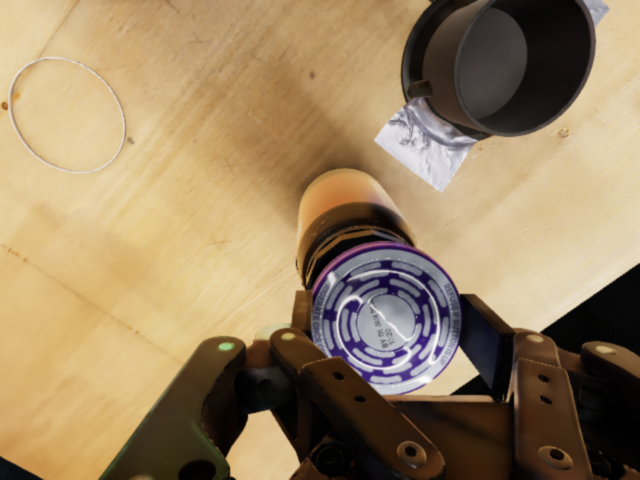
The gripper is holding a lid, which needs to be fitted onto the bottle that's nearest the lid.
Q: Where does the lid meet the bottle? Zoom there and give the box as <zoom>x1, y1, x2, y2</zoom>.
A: <zoom>240, 190, 530, 480</zoom>
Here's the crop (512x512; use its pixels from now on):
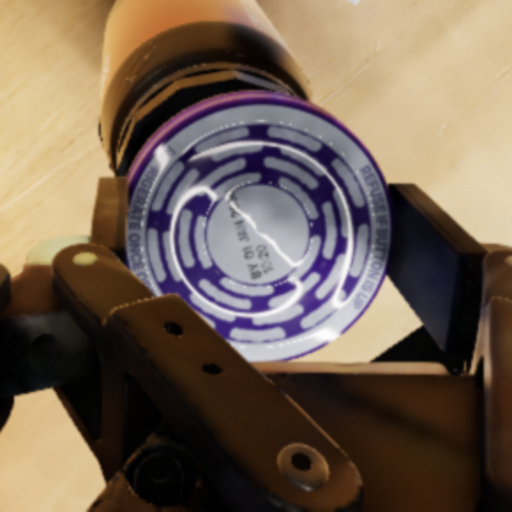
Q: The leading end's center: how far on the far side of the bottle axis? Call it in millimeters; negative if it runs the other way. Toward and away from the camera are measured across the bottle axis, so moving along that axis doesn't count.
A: -0.4
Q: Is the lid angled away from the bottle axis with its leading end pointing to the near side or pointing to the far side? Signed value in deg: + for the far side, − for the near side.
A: 15
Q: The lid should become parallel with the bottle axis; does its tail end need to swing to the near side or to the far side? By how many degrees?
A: Far side, 15°
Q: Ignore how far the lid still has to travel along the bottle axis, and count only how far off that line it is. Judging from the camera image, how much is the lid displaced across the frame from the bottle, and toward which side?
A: 3.5 mm toward the right
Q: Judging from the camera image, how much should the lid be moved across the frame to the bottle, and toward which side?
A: 3.5 mm toward the left
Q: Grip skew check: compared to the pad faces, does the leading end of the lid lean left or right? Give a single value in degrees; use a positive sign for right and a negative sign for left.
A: 1
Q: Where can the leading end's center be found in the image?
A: (251, 223)
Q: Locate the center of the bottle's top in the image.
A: (222, 175)
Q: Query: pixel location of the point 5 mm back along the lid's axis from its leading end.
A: (255, 230)
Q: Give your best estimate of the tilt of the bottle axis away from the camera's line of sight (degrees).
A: 31°
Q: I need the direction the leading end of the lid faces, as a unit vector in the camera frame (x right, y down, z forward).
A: [-0.02, -0.12, 0.99]
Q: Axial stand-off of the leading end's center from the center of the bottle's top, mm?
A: 26.4 mm
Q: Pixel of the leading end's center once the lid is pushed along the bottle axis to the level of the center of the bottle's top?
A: (234, 171)
